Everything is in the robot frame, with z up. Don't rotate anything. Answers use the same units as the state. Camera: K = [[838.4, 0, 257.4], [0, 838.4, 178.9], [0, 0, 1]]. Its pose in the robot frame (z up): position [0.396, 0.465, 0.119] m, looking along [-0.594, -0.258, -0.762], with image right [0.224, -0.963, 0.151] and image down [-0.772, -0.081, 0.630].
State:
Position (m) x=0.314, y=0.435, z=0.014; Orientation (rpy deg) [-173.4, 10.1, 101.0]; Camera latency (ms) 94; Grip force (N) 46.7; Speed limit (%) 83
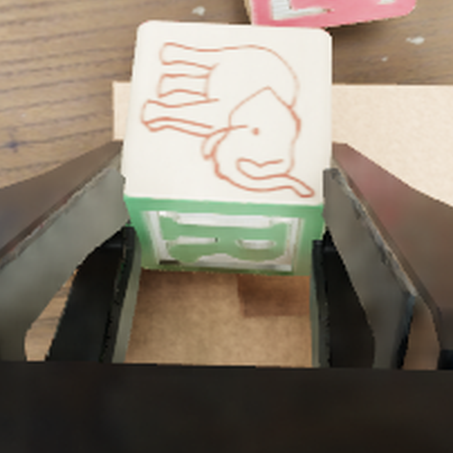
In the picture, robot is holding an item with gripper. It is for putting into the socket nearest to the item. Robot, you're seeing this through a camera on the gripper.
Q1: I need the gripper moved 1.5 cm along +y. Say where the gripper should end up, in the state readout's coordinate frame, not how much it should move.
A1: x=0.314, y=0.450, z=0.014

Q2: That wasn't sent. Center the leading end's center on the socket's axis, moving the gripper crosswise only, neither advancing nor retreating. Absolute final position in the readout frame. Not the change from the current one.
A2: x=0.315, y=0.418, z=0.018
